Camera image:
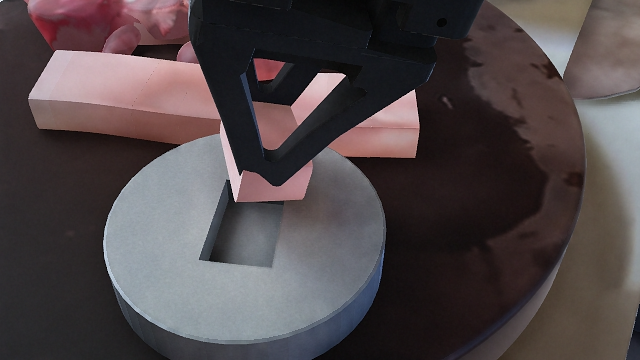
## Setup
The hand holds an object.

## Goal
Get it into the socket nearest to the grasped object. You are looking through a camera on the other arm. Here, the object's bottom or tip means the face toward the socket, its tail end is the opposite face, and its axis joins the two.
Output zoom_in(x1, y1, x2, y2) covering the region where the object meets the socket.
zoom_in(130, 70, 360, 300)
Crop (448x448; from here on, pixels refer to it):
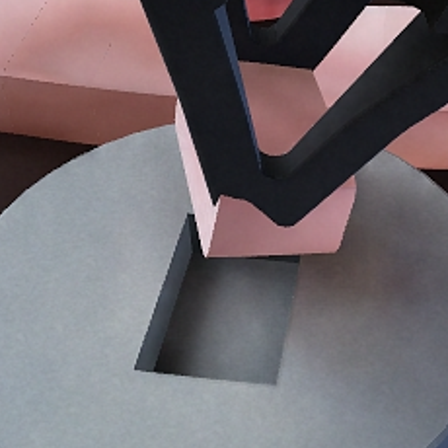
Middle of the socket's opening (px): [226, 294]
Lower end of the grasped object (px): [249, 187]
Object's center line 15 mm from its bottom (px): [263, 130]
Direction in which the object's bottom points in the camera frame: [-0.24, 0.70, 0.68]
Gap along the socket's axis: 7.6 mm
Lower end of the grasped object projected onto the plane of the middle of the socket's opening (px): [251, 215]
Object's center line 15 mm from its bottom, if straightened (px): [245, 129]
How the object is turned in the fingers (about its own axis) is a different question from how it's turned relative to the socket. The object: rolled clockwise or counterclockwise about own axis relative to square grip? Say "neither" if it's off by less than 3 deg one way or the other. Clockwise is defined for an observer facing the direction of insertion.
Counterclockwise
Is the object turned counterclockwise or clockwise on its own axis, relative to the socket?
Counterclockwise
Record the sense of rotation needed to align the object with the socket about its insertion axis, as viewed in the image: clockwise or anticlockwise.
clockwise
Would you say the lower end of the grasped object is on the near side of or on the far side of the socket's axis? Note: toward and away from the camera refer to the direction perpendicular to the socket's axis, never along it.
Far side
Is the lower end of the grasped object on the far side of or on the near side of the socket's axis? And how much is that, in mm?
Far side, 20.2 mm
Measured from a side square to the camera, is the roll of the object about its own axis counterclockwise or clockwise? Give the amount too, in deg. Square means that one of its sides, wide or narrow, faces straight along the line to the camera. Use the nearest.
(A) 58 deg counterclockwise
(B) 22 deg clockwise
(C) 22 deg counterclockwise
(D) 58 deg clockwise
C
